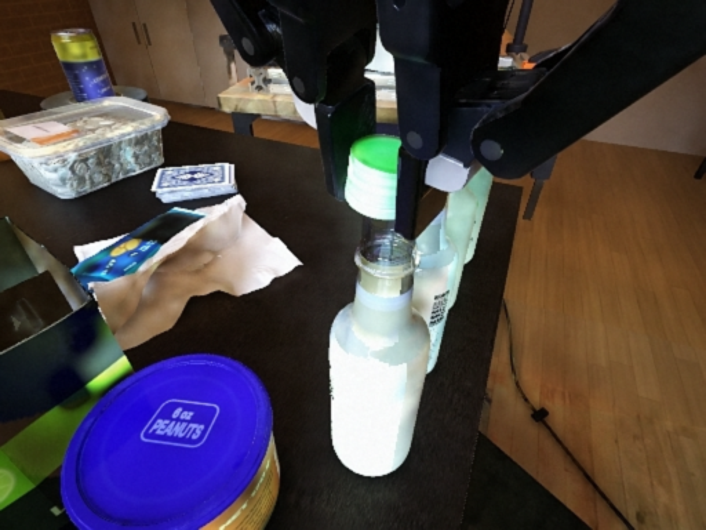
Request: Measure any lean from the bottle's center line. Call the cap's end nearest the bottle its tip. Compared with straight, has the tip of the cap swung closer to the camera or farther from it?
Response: farther

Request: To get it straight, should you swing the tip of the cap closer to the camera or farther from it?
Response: closer

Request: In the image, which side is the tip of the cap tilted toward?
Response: Left

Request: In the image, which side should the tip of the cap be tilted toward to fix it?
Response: Right

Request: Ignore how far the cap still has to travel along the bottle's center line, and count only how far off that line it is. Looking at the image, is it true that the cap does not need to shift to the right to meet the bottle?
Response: No

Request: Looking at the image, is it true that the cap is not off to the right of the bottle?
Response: Yes

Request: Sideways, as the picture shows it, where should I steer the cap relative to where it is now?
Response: Further right
